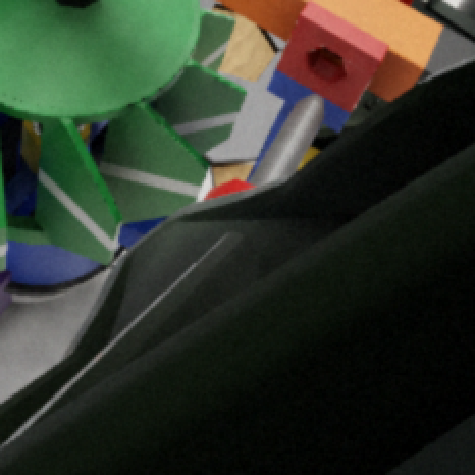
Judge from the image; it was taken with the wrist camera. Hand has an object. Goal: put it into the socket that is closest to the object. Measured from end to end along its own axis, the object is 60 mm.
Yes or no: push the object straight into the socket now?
No. Tilt the object's tail end 11 deg to the far side, pivoting on its leading end. Move the object 1.9 mm left and 3.0 mm to the near side. Then push it straight in.

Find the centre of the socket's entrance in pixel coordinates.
(325, 65)

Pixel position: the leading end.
(316, 100)

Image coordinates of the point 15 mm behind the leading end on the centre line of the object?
(288, 149)

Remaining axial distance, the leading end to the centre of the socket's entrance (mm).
6.4 mm

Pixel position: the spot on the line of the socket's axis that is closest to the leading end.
(312, 86)

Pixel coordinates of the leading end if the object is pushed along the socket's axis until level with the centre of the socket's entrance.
(329, 78)
